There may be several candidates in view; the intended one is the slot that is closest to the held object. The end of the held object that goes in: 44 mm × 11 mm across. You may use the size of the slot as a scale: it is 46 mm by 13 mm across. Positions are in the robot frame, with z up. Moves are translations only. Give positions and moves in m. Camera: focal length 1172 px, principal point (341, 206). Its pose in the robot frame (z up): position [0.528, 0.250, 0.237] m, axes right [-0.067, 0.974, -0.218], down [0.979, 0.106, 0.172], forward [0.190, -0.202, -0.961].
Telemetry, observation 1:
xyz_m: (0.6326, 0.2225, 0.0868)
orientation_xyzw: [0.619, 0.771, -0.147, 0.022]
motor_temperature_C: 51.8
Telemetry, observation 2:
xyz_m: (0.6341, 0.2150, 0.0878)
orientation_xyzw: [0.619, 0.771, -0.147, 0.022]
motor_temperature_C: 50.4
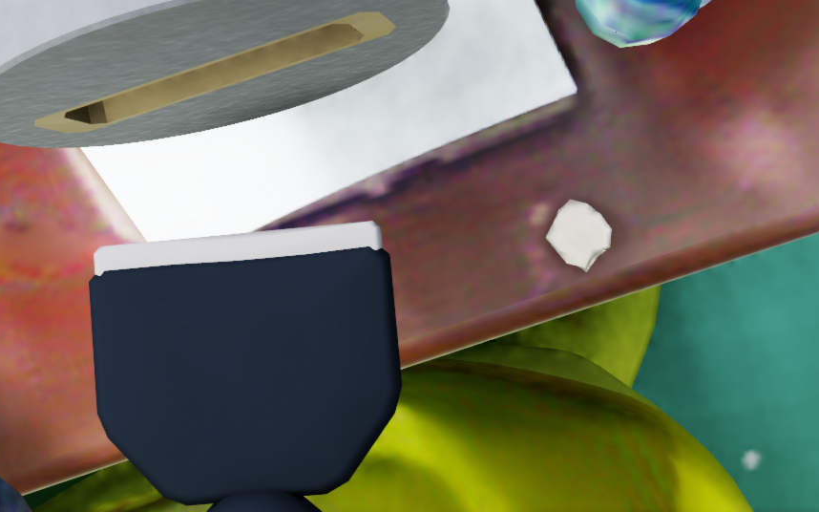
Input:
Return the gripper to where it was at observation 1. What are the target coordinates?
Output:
(0.6326, 0.2225, 0.0868)

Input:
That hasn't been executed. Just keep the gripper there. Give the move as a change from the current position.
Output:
(0.0000, 0.0000, 0.0000)

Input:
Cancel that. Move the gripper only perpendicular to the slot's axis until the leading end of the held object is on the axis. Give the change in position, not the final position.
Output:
(-0.0014, 0.0021, 0.0019)
